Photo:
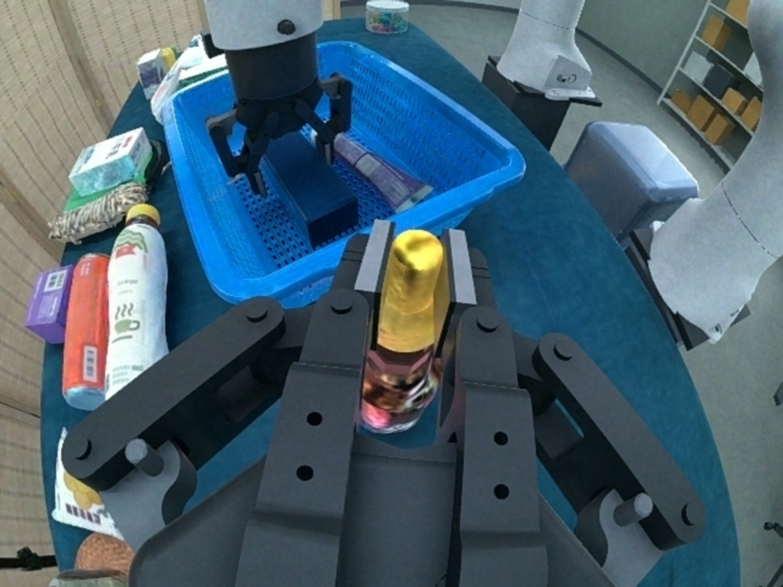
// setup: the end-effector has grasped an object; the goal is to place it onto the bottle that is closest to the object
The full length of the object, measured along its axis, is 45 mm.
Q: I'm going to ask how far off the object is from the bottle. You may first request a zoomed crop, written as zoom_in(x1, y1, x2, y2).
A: zoom_in(300, 190, 500, 390)
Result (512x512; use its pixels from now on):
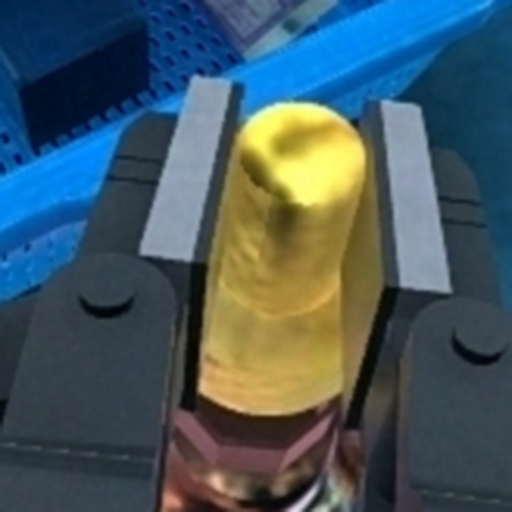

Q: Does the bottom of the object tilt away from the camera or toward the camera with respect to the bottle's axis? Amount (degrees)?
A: away, 0.2 degrees

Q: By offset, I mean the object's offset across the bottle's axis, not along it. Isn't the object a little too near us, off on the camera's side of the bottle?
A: No

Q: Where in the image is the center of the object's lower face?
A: (266, 315)

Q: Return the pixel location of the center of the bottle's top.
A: (257, 372)

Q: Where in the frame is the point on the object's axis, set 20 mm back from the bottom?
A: (279, 255)

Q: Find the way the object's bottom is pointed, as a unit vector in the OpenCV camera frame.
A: [-0.06, 0.48, 0.87]

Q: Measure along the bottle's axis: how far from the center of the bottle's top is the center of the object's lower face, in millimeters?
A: 12.4 mm

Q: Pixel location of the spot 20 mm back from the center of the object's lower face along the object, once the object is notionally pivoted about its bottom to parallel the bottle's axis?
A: (278, 254)

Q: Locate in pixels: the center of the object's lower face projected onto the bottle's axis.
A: (263, 343)

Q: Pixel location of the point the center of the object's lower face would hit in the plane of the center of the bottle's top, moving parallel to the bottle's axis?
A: (260, 346)
